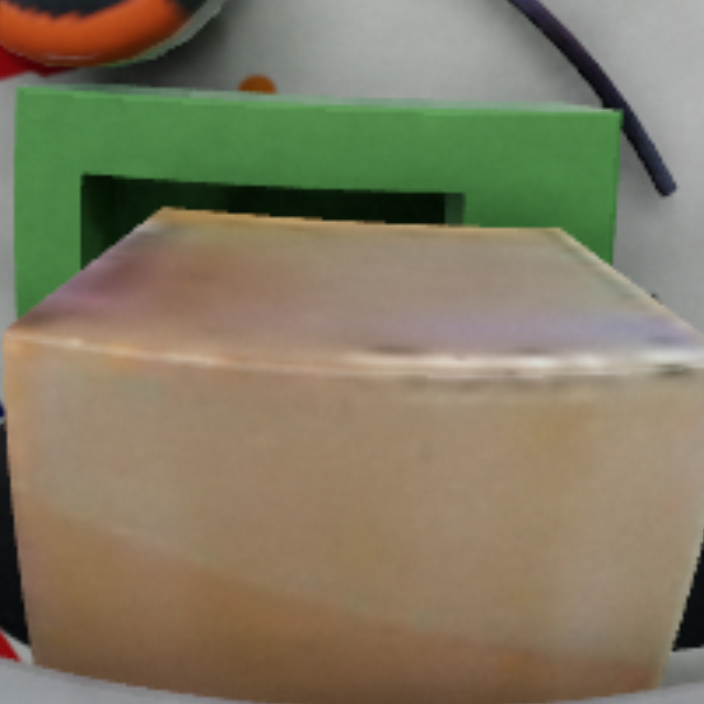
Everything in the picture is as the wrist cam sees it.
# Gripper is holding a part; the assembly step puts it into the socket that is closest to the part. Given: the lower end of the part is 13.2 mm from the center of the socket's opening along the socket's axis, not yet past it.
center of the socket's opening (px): (264, 369)
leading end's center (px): (350, 407)
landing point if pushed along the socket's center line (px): (349, 375)

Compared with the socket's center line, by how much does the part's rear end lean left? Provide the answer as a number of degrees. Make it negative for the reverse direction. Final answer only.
+1

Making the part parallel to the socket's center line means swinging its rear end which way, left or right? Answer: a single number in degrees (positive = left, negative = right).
-1

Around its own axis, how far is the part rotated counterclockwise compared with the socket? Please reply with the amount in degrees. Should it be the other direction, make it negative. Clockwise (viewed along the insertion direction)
-1

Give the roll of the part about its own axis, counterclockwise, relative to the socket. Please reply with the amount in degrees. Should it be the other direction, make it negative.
-1
